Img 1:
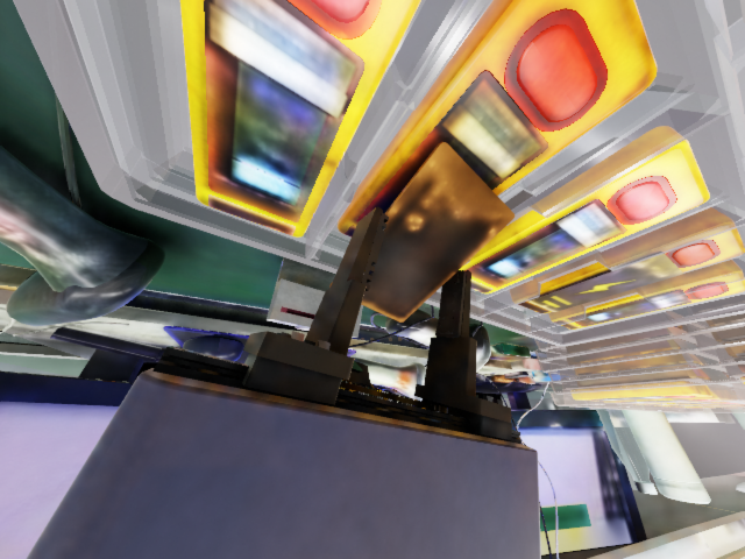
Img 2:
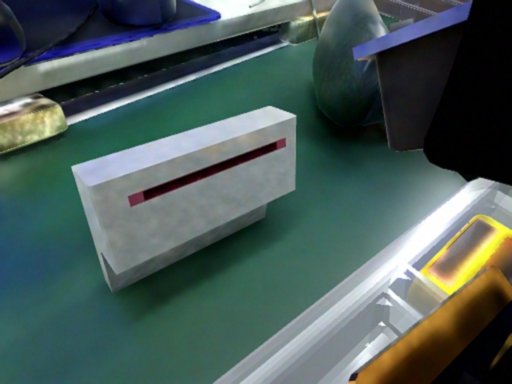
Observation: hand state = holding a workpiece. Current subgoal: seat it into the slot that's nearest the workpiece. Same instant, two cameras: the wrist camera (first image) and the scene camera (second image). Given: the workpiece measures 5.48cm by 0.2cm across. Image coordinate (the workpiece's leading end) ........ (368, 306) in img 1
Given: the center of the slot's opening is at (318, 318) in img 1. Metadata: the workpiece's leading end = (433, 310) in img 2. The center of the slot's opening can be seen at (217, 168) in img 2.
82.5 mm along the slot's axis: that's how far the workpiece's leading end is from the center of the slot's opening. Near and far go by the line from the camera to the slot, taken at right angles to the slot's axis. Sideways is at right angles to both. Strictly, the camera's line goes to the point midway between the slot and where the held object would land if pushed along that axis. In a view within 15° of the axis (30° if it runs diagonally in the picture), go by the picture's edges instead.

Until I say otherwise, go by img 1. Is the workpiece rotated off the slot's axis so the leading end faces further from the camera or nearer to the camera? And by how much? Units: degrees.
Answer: 21 deg nearer
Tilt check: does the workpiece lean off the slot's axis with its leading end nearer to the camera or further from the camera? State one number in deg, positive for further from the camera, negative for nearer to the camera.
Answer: -21
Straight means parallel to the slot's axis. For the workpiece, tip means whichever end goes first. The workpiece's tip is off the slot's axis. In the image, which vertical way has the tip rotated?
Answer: Down
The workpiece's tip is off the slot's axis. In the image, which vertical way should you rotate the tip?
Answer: Up
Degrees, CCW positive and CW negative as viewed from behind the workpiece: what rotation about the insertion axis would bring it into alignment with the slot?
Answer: 7°
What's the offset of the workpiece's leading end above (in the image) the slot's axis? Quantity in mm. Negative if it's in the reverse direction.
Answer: +0.6
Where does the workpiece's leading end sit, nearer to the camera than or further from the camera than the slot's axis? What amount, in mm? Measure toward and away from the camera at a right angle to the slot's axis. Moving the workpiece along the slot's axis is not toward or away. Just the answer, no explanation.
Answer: 0.5 mm further
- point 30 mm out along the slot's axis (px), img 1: (332, 315)
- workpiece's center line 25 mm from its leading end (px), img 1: (394, 278)
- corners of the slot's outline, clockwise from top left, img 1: (287, 308), (346, 322), (345, 326), (286, 312)
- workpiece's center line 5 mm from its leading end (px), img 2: (448, 333)
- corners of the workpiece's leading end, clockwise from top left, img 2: (344, 379), (487, 265), (494, 263), (351, 378)
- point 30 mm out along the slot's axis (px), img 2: (271, 202)
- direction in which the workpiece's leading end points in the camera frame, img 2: [-0.46, -0.84, 0.29]
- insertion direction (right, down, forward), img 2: [-0.62, -0.39, 0.68]
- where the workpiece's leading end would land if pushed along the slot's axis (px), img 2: (217, 170)
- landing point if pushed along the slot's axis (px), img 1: (319, 317)
